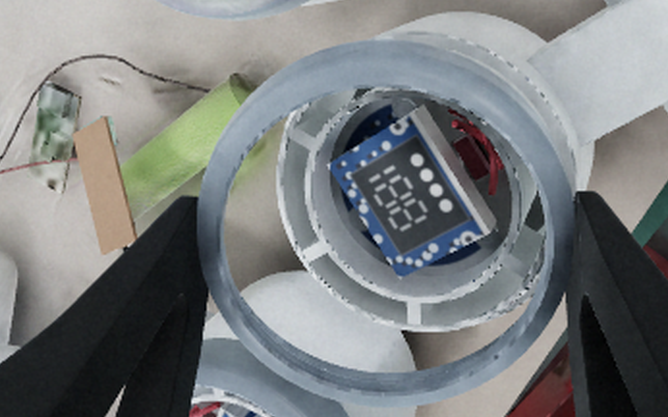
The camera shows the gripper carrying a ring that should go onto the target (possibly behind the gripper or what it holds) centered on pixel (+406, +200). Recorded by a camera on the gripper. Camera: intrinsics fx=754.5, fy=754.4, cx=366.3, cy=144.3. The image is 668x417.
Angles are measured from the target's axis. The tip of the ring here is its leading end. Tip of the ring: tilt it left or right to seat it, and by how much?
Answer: Right by 16°
